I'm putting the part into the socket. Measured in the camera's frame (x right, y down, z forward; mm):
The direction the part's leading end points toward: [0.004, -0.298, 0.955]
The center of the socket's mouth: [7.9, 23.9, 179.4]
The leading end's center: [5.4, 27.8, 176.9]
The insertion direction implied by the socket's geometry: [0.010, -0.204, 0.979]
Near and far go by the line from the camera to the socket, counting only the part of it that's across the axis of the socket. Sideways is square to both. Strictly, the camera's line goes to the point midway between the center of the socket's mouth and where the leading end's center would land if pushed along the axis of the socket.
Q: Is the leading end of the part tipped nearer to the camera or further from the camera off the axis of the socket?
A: nearer
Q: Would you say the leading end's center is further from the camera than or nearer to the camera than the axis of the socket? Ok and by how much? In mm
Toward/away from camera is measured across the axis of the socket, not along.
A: further, 3.1 mm
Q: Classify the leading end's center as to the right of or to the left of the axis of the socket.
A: left
